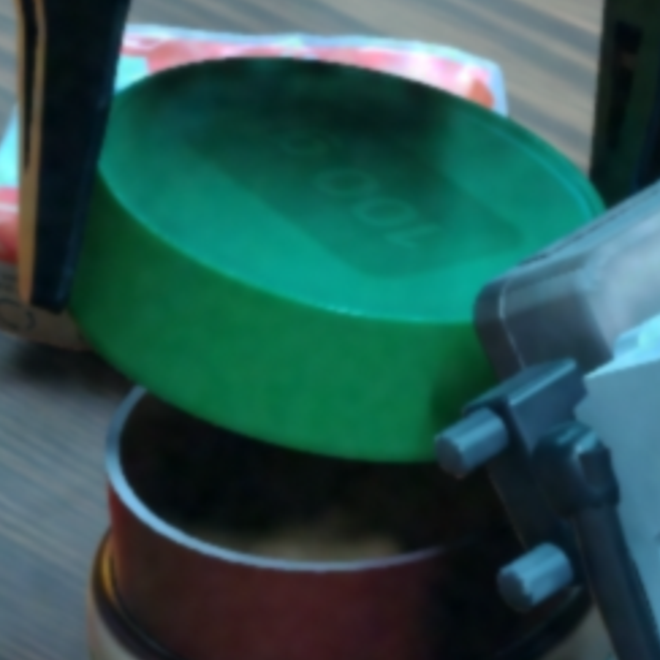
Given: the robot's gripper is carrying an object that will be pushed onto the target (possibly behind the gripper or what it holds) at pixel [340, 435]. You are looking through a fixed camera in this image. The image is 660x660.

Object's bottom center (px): [321, 320]
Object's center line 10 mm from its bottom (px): [338, 251]
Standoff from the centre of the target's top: 10.0 mm
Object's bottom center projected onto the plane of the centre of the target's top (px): [326, 387]
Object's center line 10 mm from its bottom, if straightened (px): [317, 251]
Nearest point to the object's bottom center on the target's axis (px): [336, 367]
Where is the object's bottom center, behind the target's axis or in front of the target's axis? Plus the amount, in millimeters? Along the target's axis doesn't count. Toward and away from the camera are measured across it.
11.5 mm behind
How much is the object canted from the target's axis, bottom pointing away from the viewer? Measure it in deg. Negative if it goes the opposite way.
-1.8
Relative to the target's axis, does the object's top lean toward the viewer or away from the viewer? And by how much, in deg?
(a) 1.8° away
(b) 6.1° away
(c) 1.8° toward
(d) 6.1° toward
a
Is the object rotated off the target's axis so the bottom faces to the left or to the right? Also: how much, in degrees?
14.8° left
